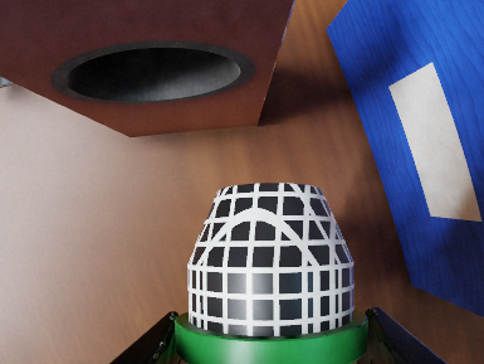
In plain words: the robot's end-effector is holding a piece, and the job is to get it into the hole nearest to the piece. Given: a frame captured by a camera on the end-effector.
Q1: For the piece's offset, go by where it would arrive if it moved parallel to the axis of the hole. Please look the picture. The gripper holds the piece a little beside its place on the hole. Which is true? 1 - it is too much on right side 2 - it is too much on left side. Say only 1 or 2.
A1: 1
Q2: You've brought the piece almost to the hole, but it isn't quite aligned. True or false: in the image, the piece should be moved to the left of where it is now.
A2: True
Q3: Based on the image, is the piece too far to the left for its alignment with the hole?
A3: No
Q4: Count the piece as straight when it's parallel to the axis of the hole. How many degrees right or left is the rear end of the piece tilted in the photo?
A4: 5.2° left.
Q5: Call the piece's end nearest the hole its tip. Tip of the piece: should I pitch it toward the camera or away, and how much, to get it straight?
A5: Toward, 8.5°
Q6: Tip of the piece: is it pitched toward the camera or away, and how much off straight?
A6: Away, 8.5°
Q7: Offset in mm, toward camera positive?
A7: 3.5 mm
